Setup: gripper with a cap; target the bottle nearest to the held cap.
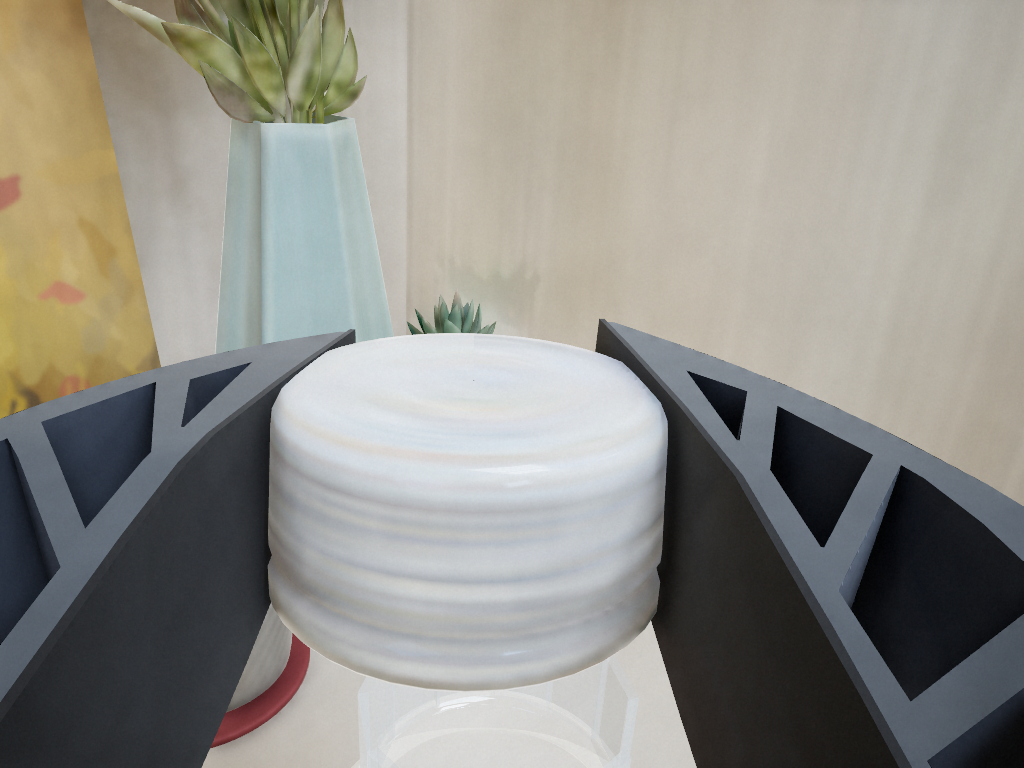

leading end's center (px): (467, 564)
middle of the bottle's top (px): (499, 696)
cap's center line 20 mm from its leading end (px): (473, 387)
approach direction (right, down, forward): [-0.05, 0.91, 0.42]
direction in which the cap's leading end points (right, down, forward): [-0.05, 0.95, 0.32]
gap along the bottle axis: 24 mm
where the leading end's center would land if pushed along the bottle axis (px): (461, 730)
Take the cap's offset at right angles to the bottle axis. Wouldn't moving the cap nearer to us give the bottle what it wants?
No
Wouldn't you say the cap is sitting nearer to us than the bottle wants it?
Yes
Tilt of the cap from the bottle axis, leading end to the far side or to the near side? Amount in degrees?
near side, 5.8°
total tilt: 5.9°
